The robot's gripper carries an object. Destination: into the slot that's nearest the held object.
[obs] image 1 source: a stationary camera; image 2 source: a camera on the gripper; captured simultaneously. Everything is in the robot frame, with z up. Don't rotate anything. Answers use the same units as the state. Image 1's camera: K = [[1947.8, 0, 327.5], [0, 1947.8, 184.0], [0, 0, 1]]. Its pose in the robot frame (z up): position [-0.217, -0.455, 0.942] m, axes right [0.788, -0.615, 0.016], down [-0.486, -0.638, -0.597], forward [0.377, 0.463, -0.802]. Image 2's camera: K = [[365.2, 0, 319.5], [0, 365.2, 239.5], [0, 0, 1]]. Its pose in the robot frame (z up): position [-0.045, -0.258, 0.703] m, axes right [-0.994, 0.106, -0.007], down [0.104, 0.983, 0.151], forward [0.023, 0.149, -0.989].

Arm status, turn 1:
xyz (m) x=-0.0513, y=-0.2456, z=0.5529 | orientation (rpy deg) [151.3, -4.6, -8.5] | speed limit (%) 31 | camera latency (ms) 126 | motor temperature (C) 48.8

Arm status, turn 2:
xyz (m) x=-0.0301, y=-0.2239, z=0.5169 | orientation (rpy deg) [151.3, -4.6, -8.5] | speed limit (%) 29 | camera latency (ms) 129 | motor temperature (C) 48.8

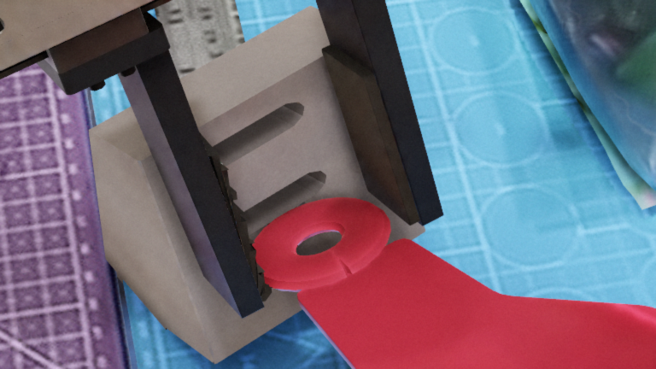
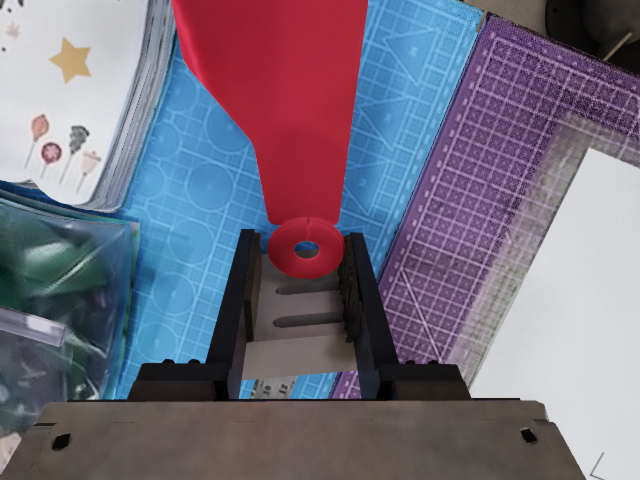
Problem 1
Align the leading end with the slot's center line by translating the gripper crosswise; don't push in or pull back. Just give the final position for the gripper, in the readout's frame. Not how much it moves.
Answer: x=-0.0303, y=-0.2239, z=0.5168
